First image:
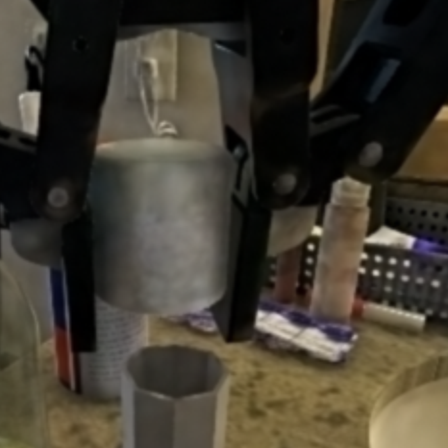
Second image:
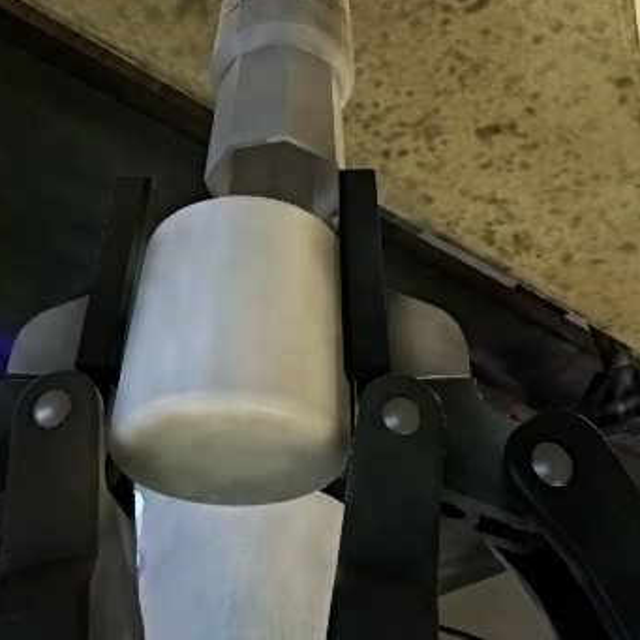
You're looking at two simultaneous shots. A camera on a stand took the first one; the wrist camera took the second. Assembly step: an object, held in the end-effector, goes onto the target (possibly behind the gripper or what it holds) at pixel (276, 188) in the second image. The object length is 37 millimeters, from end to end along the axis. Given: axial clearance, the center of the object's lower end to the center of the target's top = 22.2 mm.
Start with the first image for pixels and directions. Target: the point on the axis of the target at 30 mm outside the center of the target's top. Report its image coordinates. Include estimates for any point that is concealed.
[178, 268]
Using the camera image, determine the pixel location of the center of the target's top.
[175, 369]
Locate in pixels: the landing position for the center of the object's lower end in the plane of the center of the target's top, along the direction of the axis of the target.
[156, 359]
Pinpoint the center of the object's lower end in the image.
[157, 288]
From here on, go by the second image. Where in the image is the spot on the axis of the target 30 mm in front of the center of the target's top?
[270, 310]
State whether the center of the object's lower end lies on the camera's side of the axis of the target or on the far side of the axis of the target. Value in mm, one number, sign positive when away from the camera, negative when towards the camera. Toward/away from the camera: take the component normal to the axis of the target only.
-5.2
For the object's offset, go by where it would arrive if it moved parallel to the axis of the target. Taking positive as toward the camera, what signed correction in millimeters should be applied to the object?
-5.2 mm
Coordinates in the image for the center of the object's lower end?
[247, 255]
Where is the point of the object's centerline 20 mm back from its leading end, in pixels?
[240, 356]
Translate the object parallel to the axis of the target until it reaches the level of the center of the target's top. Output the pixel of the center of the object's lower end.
[254, 169]
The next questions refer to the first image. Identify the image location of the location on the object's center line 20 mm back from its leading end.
[159, 216]
